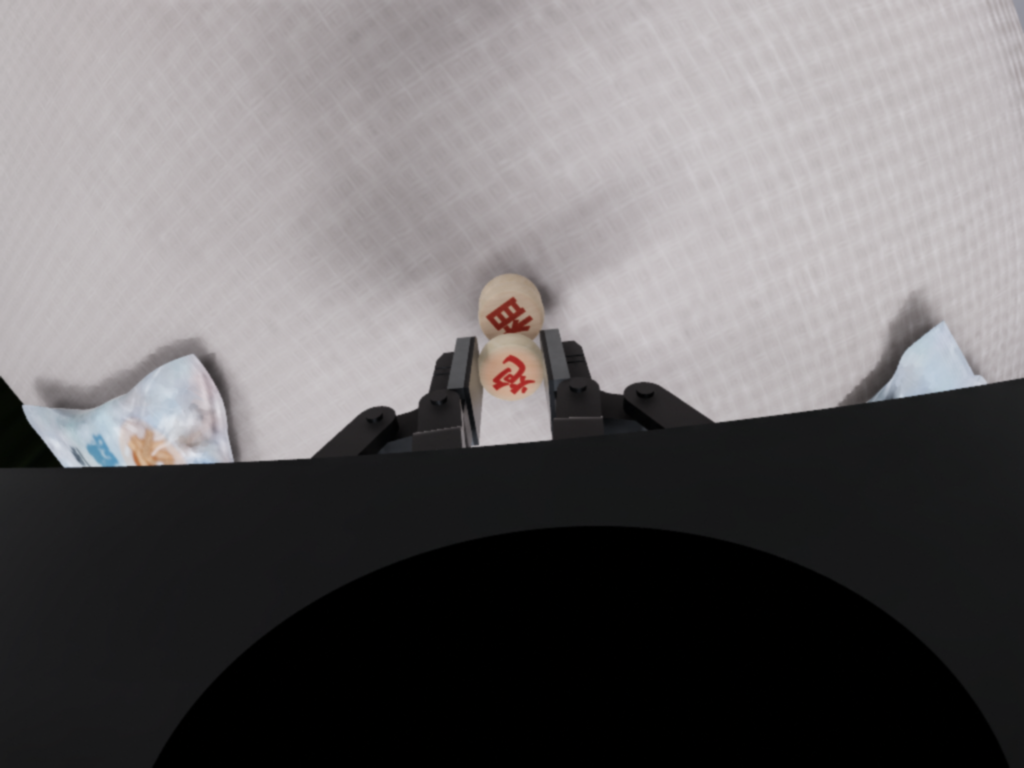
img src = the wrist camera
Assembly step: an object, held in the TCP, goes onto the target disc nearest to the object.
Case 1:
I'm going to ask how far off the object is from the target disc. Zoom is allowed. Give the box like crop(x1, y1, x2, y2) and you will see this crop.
crop(420, 250, 600, 430)
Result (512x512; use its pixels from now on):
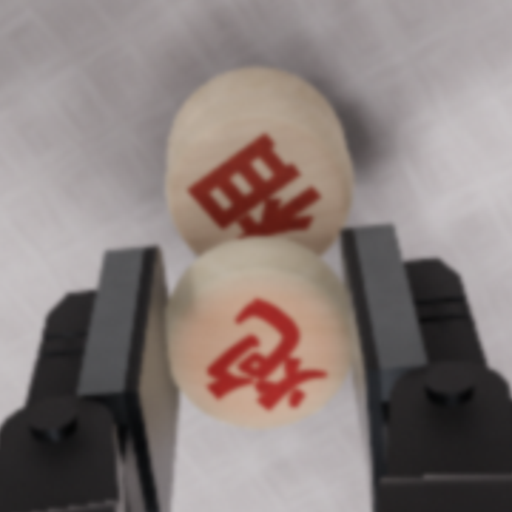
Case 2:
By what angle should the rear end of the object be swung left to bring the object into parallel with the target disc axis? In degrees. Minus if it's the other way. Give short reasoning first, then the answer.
Leading end at (259, 312)
10 mm back along its center line: (260, 352)
If it were straight, that would be at (255, 351)
The difference has a component of 4.9 px right
At about 8.04 px/mm, that's 4.9 / 8.04 = 0.6 mm
Its rear end leans asin(0.6 / 10) = 3° that way, so its leading end points left
=> 3
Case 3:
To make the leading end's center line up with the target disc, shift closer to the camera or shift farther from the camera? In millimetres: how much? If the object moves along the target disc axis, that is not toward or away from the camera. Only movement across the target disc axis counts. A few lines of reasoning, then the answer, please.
Leading end at (259, 312), target disc at (257, 202)
Gap along the axis ≈ 3.2 mm
Pushed straight on, it lands at (260, 301)
Its miss has a component of 98.3 px farther from the camera
Scale that way ≈ 6.87 px/mm
Offset = 98.3 / 6.87 = 14.3 mm
=> 14.3 mm closer
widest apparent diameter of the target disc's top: 181 px
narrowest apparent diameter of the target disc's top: 162 px
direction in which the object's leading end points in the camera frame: [-0.02, -0.53, 0.85]
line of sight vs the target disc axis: 25°
